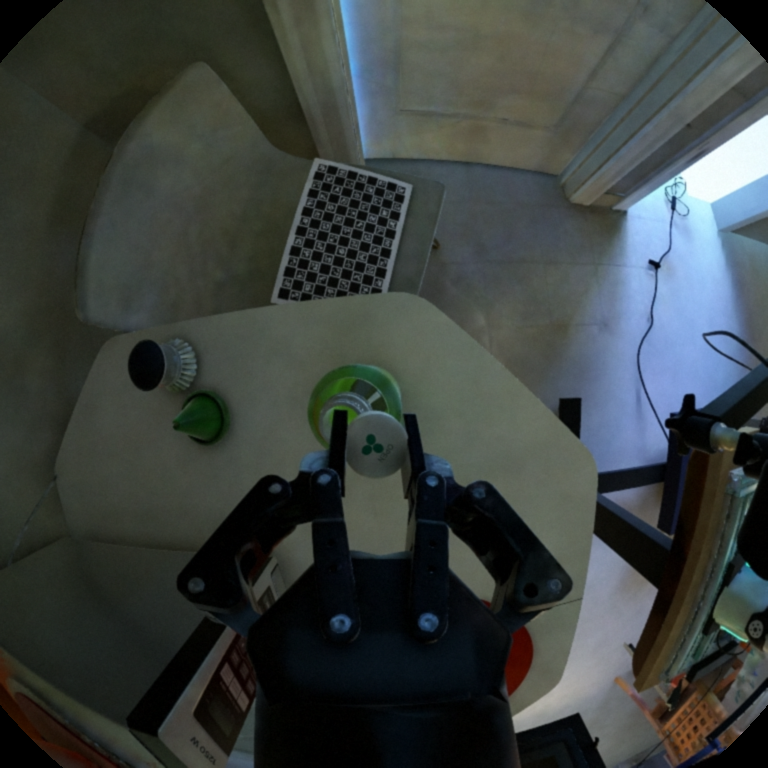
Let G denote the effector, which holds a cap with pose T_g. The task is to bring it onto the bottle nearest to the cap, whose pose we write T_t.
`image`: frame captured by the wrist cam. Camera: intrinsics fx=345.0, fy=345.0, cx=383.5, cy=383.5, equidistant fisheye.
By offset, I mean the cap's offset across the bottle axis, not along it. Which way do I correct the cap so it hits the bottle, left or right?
left
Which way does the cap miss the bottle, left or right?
right
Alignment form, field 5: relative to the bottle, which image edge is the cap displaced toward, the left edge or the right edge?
Right edge
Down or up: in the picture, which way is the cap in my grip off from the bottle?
down
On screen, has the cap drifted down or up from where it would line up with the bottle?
Down
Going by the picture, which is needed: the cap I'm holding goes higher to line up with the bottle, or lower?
higher
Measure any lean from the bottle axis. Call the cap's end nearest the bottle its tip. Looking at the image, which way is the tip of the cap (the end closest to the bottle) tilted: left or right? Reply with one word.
left
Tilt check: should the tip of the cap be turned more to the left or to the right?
right
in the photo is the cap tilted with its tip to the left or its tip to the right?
left
